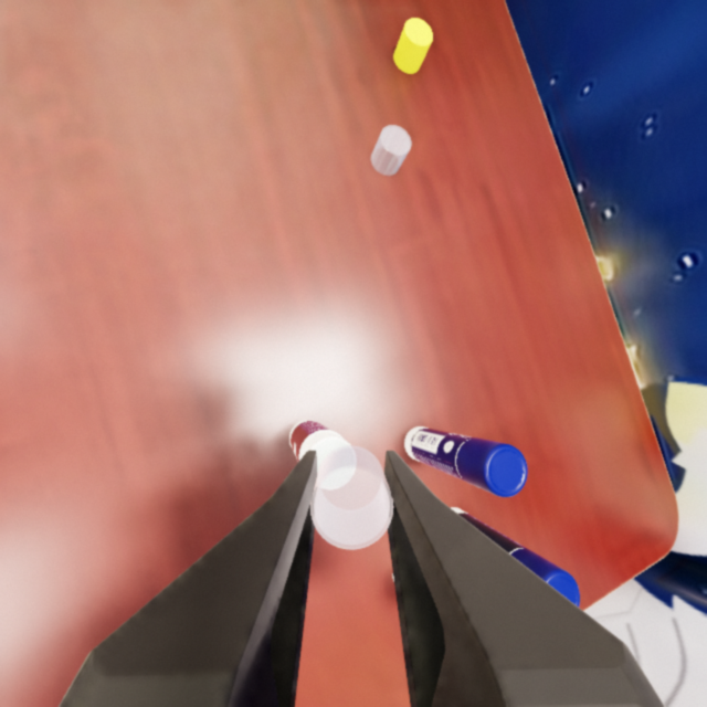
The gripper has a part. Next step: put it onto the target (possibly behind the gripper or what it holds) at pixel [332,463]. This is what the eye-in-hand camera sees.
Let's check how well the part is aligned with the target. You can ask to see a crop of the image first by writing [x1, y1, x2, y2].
[280, 420, 400, 540]
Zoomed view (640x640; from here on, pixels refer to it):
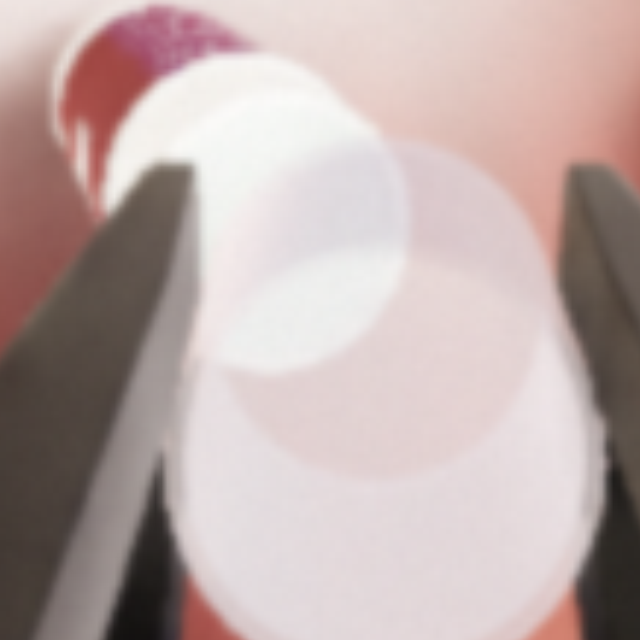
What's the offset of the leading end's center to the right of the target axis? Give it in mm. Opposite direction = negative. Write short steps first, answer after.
Leading end at [377, 314], target at [279, 230]
Gap along the axis ≈ 20.5 mm
Pushed straight on, it lands at [316, 253]
Its miss has a component of 37.2 px to the right
Scale that way ≈ 12.02 px/mm
Offset = 37.2 / 12.02 = 3.1 mm
=> +3.1
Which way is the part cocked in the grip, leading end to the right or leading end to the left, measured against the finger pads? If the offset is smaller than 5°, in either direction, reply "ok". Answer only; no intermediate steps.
ok
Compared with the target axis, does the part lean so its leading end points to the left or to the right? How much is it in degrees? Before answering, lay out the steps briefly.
Leading end at [377, 314]
20 mm back along its center line: [384, 435]
If it were straight, that would be at [460, 396]
The difference has a component of 73.3 px to the left
At about 16.25 px/mm, that's 73.3 / 16.25 = 4.5 mm
Its tail end leans asin(4.5 / 20) = 13° that way, so its leading end points to the right
=> right, 13°
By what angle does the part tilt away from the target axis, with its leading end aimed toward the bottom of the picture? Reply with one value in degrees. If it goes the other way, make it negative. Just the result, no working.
-6
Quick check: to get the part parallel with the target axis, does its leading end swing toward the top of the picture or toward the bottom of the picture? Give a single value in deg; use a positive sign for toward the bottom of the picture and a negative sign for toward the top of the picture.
+6
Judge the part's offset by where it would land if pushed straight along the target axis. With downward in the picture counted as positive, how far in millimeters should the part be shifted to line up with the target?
-2.0 mm
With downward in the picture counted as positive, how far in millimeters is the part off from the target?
+2.0 mm
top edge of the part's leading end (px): [378, 136]
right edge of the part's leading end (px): [554, 317]
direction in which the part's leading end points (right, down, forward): [-0.03, 0.02, 1.00]
